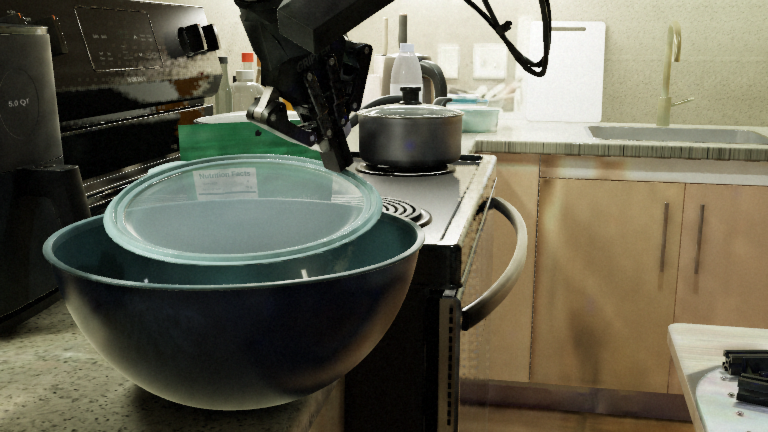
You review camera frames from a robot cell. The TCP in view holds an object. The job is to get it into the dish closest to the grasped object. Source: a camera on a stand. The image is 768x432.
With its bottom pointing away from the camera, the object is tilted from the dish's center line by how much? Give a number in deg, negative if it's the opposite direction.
+12
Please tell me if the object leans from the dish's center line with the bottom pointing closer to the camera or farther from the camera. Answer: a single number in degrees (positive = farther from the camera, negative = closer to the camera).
+12
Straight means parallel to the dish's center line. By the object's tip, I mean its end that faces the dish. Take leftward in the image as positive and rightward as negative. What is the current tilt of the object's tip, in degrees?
-2°
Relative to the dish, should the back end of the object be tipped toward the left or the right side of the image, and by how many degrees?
Toward the right side, 2 degrees
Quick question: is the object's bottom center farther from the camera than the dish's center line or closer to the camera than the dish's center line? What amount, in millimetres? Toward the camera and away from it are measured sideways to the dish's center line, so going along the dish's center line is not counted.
Unclear from this view: somewhere between 12.0 mm farther and 27.0 mm farther. A closer look or another angle would help.
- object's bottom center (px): (245,210)
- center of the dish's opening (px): (241,235)
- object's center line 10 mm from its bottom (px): (244,199)
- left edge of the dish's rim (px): (55,241)
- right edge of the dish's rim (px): (414,230)
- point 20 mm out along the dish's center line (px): (240,211)
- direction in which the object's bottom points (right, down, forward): [-0.01, 0.91, 0.41]
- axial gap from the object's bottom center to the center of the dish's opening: 17.6 mm
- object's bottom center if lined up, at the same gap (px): (240,214)
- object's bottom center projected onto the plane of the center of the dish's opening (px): (245,231)
